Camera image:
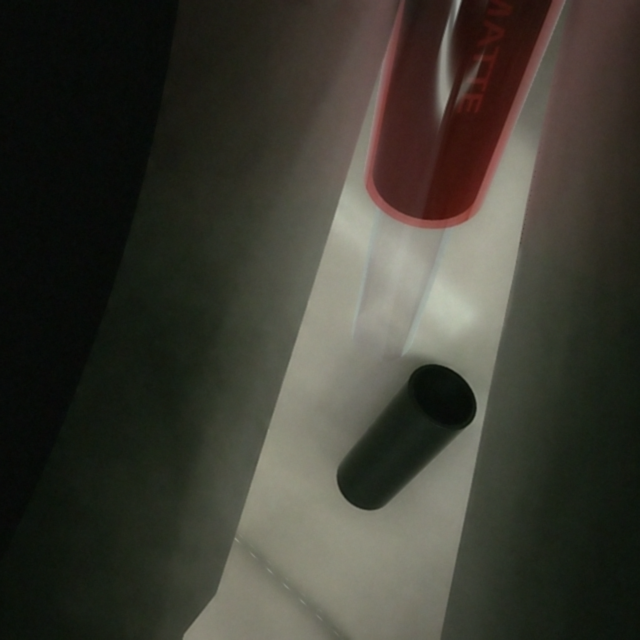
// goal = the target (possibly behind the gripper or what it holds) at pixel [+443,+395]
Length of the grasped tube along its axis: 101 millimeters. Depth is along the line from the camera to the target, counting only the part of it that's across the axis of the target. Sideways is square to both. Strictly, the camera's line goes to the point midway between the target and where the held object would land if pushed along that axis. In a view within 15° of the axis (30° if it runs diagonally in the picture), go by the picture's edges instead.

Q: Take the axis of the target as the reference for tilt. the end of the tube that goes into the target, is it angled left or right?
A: right
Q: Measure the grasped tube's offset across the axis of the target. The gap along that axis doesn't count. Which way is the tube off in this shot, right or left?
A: It's off to the left.
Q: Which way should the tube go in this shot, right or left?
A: It should go right.
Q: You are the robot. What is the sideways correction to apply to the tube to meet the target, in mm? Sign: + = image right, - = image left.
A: +14.4 mm
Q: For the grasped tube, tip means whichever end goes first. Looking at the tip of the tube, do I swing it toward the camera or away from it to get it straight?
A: Toward
